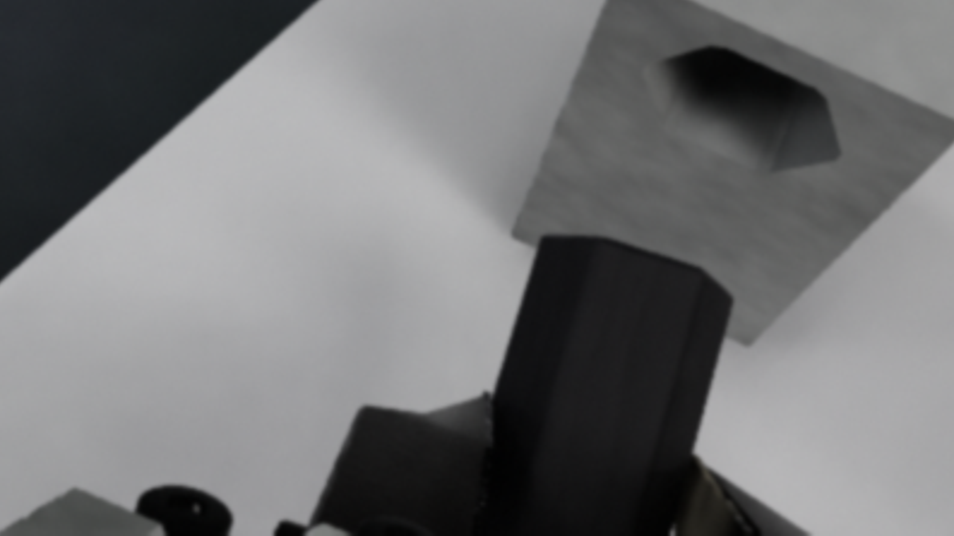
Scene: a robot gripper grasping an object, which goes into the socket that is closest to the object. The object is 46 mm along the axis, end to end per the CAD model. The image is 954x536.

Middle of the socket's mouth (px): [741, 112]
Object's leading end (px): [638, 262]
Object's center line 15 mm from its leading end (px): [600, 395]
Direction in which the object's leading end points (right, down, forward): [0.29, -0.93, 0.24]
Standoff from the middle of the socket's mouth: 18.6 mm
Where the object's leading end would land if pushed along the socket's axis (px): [695, 125]
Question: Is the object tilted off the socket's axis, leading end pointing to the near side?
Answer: Yes
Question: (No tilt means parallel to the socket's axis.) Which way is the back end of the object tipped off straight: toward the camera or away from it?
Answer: The back end is tipped away from the camera.
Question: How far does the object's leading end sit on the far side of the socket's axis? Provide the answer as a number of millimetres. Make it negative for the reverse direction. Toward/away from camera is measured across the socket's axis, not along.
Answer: 6.6
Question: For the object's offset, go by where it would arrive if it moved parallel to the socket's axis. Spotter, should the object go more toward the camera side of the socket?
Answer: Yes
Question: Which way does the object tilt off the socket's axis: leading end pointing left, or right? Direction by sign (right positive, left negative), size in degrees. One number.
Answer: -6
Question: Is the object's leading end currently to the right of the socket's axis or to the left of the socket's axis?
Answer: Left
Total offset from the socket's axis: 7.8 mm
